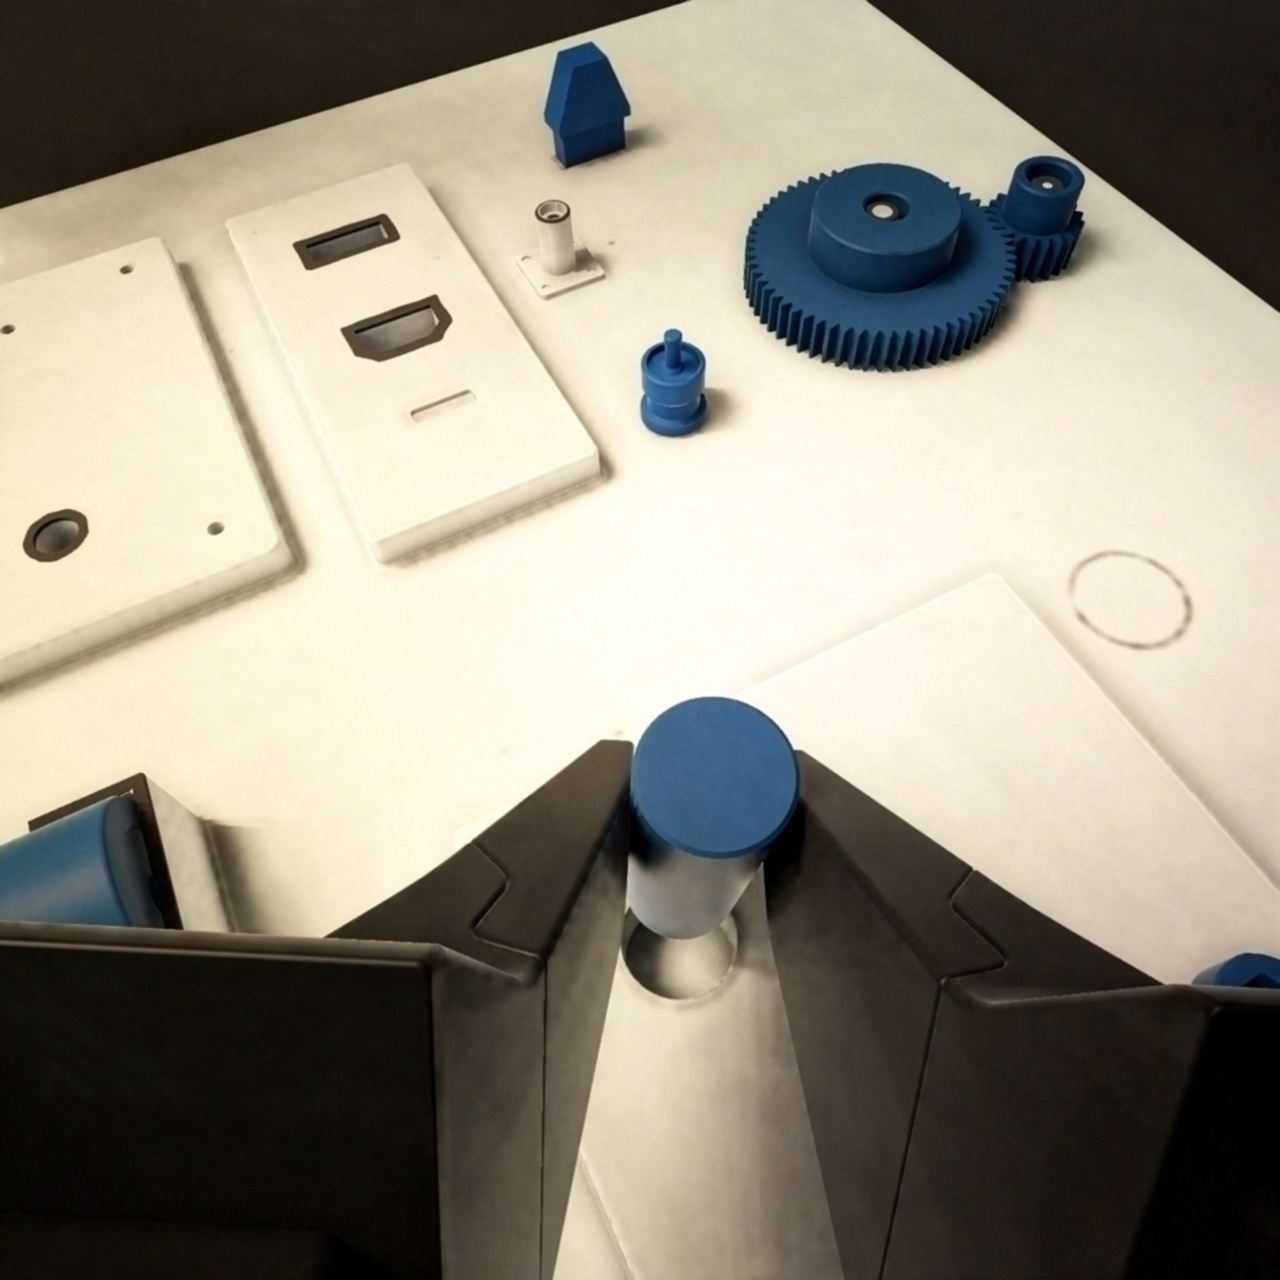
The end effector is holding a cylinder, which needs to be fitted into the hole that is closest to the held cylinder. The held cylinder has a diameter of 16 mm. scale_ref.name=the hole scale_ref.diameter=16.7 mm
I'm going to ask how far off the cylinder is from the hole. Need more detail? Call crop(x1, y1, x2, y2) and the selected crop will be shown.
crop(460, 590, 880, 1010)
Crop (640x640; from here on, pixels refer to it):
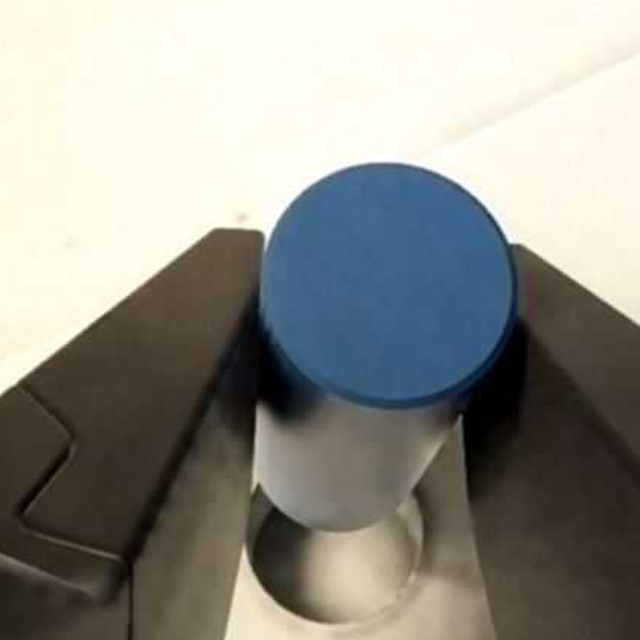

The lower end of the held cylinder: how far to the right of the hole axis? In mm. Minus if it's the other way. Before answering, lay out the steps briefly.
Bottom at (336, 443), hole at (333, 530)
Gap along the axis ≈ 7.5 mm
Pushed straight in, it lands at (336, 466)
Its miss has a component of 4.1 px to the right
Scale that way ≈ 10.37 px/mm
Offset = 4.1 / 10.37 = 0.4 mm
Answer: 0.4

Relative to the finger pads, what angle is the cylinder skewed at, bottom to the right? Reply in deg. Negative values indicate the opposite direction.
0

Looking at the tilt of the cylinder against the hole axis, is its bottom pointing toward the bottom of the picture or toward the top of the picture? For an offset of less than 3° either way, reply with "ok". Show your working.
Bottom at (336, 443)
30 mm back along its center line: (364, 359)
If it were straight, that would be at (336, 326)
The difference has a component of 32.5 px toward the bottom of the picture
At about 12.8 px/mm, that's 32.5 / 12.8 = 2.5 mm
Its top leans asin(2.5 / 30) = 5° that way, so its bottom points toward the top of the picture
Answer: up

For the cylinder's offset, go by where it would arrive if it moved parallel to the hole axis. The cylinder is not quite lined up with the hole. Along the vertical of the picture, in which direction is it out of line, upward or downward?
Upward

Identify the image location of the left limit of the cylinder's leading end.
(249, 443)

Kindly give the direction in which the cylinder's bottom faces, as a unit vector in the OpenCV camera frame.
[-0.03, 0.44, 0.90]

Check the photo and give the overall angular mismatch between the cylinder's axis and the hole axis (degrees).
6°
